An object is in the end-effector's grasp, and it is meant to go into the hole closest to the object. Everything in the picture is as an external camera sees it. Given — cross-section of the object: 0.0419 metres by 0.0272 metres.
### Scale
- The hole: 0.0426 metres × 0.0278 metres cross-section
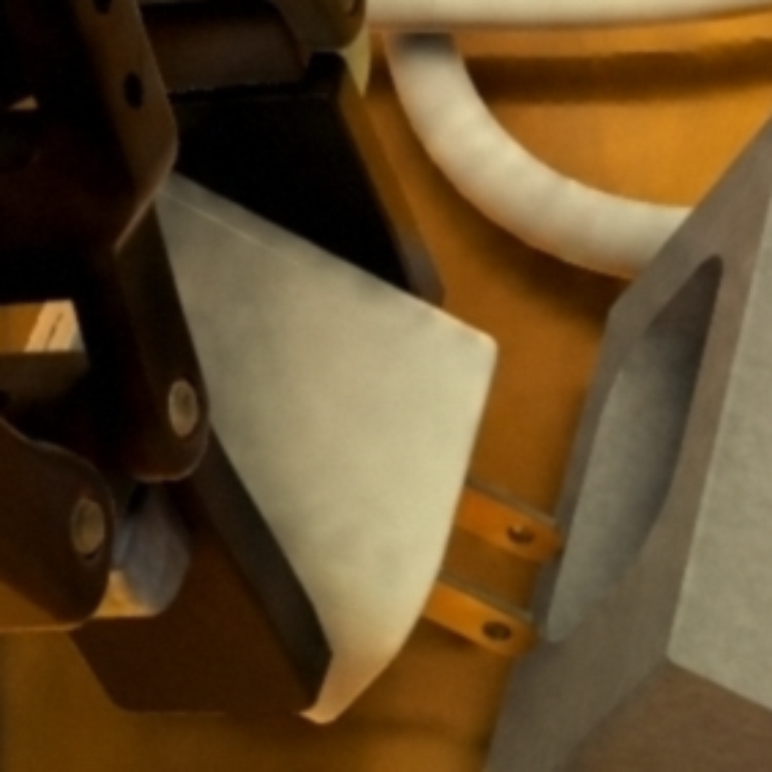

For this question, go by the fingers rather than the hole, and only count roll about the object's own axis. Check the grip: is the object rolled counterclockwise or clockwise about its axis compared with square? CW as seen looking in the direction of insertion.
counterclockwise
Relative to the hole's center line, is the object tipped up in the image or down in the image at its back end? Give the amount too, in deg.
up, 1°
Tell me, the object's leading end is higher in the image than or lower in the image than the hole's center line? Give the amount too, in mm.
lower, 17.9 mm
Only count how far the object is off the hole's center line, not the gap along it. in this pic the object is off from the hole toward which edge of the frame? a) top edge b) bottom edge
b
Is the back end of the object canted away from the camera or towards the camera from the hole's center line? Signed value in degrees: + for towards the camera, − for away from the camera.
3
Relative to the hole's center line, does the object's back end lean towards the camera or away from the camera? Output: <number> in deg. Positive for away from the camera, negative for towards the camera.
-3
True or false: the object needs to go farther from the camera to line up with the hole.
False
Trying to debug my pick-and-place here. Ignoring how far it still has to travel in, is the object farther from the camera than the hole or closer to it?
Farther
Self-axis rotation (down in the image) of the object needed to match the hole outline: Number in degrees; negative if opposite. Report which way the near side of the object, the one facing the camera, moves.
1
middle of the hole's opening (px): [635, 443]
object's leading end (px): [546, 594]
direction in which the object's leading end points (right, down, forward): [0.85, 0.47, 0.25]
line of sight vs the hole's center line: 76°
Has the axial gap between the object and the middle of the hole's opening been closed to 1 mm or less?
yes
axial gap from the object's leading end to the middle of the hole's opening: 0.2 mm
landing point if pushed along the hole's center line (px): [548, 595]
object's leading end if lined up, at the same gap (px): [633, 442]
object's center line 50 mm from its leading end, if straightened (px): [110, 384]
